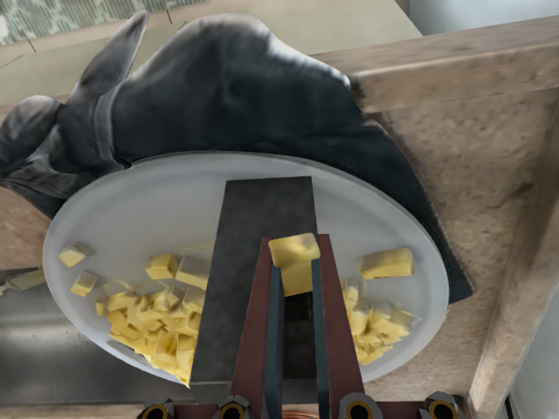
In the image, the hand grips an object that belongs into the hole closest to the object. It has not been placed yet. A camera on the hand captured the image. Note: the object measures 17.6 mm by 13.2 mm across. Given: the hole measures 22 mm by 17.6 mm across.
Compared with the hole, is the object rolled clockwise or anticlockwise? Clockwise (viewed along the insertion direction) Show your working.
Across its leading end, its midline runs from [274, 285] to [317, 276]
Matched to the hole, that would run from [274, 282] to [318, 280]
So it's rolled about 12° anticlockwise
Answer: anticlockwise

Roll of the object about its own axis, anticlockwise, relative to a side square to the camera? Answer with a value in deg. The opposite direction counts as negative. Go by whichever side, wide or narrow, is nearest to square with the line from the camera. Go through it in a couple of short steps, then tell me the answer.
Across its leading end, its midline runs from [274, 285] to [317, 276]
Square to the camera, that would run from [274, 282] to [318, 280]
So it's rolled about 12° anticlockwise
Answer: +12

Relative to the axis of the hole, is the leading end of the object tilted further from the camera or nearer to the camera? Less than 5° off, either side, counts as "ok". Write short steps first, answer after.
If it were straight, the object would be seen about 39° from end-on
It's seen about 38° from end-on
Its tail end leans 39 - 38 = 1° nearer to the camera, so its leading end points further from the camera
Answer: ok

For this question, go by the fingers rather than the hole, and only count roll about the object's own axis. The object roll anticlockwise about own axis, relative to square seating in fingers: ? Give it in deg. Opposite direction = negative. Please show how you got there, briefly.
Across its leading end, its midline runs from [274, 285] to [317, 276]
Square in the fingers, that would run from [274, 281] to [318, 280]
So it's rolled about 14° anticlockwise
Answer: +14

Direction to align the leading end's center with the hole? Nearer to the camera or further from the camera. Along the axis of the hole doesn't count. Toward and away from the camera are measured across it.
nearer

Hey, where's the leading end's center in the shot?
[296, 281]

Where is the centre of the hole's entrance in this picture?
[281, 302]

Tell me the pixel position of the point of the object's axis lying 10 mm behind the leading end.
[295, 264]

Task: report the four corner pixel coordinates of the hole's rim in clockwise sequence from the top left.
[255, 286], [307, 283], [310, 320], [253, 322]

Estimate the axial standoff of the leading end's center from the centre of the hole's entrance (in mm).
7.4 mm

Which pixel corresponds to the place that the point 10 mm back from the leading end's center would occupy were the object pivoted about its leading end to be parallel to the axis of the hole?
[295, 264]

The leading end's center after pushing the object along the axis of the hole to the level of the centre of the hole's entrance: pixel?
[296, 292]

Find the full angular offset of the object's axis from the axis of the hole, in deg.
0°
